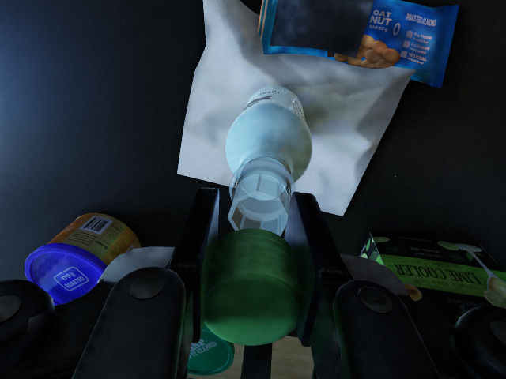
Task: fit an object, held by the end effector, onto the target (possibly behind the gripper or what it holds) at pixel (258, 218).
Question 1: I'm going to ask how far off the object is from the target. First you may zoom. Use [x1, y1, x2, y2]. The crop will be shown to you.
[180, 160, 370, 350]
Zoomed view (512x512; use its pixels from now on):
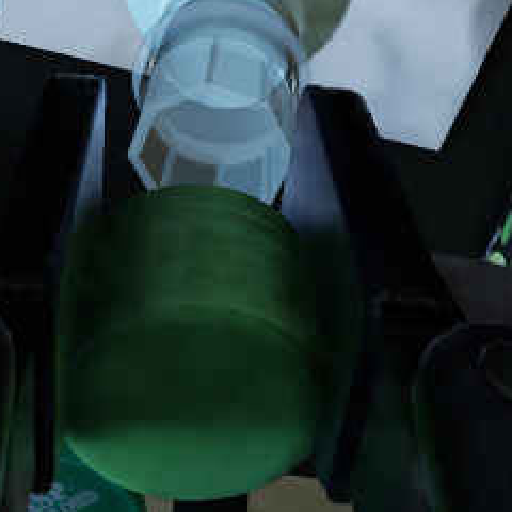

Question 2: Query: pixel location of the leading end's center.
(193, 281)

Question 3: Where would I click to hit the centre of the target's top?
(209, 156)

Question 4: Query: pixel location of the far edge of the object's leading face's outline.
(180, 366)

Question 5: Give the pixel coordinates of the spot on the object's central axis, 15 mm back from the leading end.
(192, 395)

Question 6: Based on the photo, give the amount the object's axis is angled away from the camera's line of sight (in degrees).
42°

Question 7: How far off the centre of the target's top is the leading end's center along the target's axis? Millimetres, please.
16.1 mm

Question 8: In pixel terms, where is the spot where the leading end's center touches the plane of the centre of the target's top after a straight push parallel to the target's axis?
(206, 193)

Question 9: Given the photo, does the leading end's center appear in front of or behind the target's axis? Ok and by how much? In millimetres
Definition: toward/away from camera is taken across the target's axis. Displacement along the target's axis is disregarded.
behind, 5.7 mm

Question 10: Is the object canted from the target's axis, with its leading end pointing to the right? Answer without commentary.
no

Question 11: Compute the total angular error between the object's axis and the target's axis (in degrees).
6°
